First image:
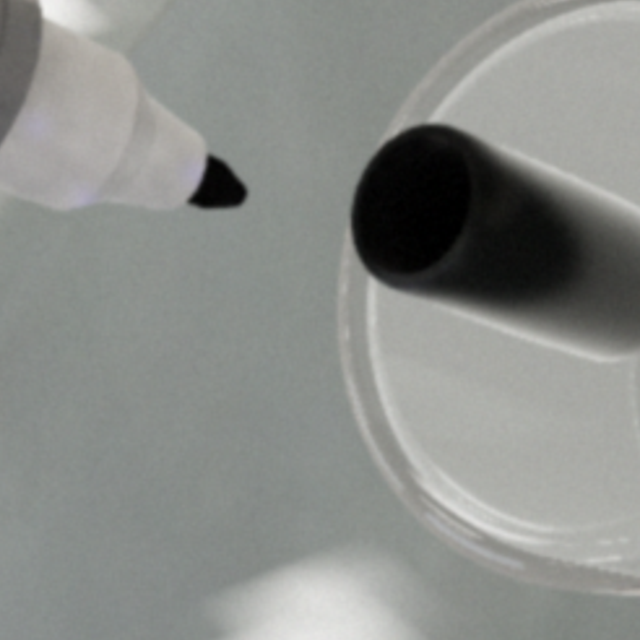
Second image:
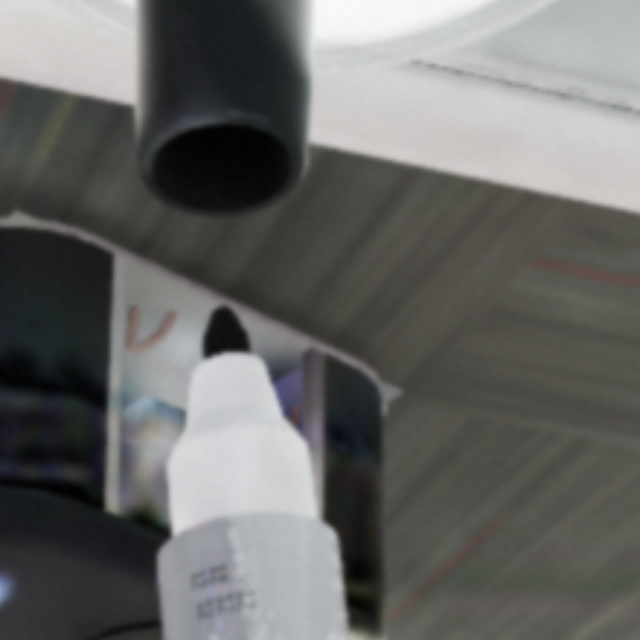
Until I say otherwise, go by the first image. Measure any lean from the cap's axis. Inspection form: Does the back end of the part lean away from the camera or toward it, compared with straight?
The back end leans 5° away from the camera.

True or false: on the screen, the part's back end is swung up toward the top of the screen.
True

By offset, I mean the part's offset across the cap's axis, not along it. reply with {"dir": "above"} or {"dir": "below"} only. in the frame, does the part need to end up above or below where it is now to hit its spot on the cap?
{"dir": "above"}

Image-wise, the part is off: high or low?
Low

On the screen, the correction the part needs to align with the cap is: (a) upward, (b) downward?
(a) upward

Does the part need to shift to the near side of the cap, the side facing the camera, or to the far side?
near

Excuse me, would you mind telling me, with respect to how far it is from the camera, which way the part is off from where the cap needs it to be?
Too far from the camera

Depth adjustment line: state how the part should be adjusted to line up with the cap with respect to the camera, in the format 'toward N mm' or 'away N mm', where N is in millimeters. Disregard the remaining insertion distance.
toward 1.1 mm
